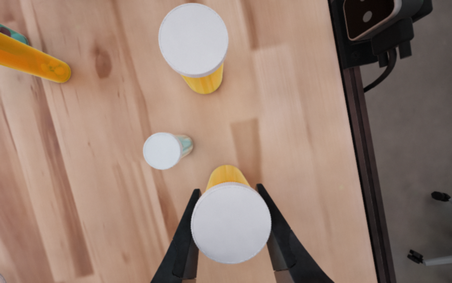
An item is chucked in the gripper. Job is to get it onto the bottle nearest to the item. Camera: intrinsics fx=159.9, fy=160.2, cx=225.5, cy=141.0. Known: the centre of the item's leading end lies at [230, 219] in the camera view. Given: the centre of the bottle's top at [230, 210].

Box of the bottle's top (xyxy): [200, 181, 259, 238]
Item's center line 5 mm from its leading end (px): [231, 224]
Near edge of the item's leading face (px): [226, 181]
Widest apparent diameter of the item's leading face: 77 px
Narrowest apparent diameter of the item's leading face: 74 px
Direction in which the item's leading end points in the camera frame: [-0.04, -0.04, 1.00]
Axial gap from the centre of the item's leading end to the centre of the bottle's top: 15 mm
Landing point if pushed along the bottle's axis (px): [229, 207]
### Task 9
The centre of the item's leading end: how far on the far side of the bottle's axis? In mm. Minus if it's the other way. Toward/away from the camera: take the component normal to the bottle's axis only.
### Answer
-2
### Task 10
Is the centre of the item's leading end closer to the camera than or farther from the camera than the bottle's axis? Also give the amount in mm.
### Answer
Closer, 2 mm
